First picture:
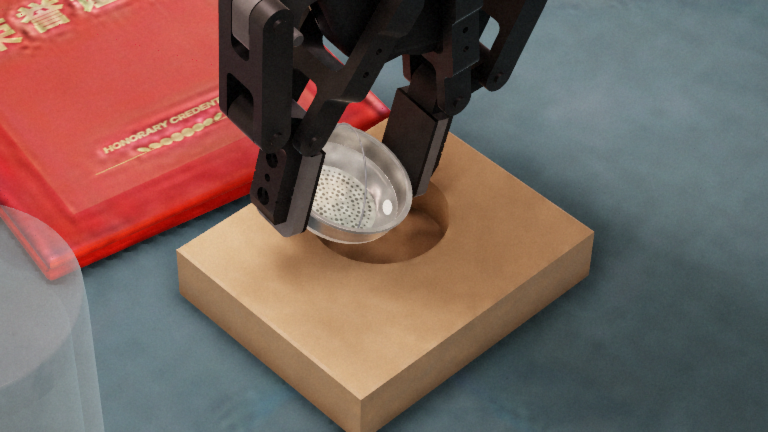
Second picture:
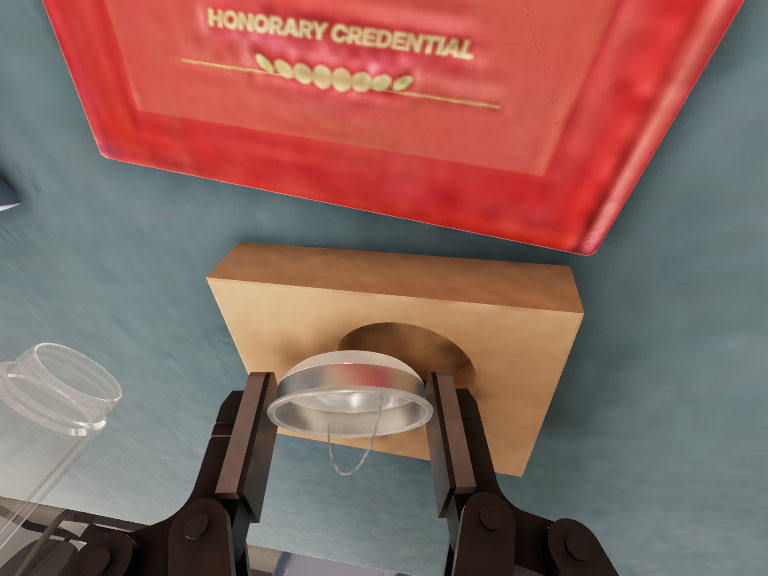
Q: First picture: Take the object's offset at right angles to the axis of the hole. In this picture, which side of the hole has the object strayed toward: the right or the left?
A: It has strayed toward the left.

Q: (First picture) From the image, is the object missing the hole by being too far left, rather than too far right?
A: Yes

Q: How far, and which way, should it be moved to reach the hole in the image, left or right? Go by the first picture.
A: 17.7 mm right

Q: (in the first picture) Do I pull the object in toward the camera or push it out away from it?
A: Push it out away from the camera, 3.8 mm.

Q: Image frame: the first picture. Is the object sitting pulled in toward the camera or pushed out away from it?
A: Pulled in toward the camera, 3.8 mm.

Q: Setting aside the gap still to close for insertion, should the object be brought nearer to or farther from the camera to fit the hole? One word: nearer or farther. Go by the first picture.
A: farther

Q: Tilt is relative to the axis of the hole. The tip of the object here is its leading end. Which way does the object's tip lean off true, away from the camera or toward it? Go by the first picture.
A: Away

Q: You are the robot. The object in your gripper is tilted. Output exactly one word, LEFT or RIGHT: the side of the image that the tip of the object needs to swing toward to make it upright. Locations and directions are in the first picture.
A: RIGHT
